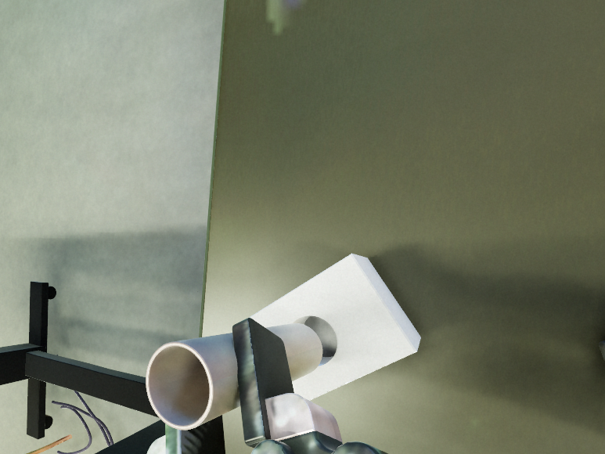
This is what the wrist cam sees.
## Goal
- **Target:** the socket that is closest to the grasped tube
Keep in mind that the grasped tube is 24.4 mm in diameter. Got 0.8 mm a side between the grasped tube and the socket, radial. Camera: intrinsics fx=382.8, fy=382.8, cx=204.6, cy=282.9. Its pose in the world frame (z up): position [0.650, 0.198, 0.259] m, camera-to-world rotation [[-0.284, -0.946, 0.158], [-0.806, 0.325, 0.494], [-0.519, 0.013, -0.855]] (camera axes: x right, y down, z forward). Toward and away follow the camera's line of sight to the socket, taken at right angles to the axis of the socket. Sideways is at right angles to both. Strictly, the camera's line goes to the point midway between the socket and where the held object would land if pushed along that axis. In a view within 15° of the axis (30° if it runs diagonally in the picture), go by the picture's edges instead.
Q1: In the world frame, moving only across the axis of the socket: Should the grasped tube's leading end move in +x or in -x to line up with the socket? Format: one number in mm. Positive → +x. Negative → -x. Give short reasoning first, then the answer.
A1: Move down in the image ≈ -0.4 mm, along [-0.98, -0.20, 0.00]
Move away from the camera ≈ -1.8 mm, along [-0.20, 0.98, 0.00]
x: -0.4 × -0.98 + -1.8 × -0.2 = 0.8 mm
Answer: 0.8

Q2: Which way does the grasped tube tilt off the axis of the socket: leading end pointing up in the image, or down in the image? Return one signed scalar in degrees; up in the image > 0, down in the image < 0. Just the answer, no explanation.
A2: -4

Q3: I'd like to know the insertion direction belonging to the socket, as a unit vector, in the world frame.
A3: [0.00, 0.00, -1.00]

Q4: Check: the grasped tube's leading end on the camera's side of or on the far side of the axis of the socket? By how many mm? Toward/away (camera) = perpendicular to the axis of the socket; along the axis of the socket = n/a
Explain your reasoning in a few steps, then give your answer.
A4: Leading end at [297, 349], socket at [311, 341]
Gap along the axis ≈ 18.5 mm
Pushed straight in, it lands at [308, 343]
Its miss has a component of 3.5 px away from the camera
Scale that way ≈ 1.88 px/mm
Offset = 3.5 / 1.88 = 1.9 mm
Answer: far side, 1.9 mm

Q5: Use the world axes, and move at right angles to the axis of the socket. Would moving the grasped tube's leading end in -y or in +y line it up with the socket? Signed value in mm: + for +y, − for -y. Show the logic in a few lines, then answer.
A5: Move down in the image ≈ -0.4 mm, along [-0.98, -0.20, 0.00]
Move away from the camera ≈ -1.8 mm, along [-0.20, 0.98, 0.00]
y: -0.4 × -0.2 + -1.8 × 0.98 = -1.7 mm
Answer: -1.7

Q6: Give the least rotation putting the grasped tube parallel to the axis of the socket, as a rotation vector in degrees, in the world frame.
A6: [3, -3, 0]

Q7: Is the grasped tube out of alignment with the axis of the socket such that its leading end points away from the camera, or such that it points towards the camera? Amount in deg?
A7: towards, 2°

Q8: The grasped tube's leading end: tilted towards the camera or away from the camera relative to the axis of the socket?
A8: towards

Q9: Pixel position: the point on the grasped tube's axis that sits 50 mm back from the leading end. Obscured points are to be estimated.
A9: [245, 364]

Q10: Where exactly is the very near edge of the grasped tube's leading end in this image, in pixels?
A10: [319, 337]

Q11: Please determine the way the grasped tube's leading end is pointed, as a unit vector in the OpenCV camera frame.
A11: [0.58, 0.03, 0.82]

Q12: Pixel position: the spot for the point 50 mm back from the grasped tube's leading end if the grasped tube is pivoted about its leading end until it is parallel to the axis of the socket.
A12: [253, 371]

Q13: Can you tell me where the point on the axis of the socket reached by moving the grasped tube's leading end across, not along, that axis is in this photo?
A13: [300, 346]
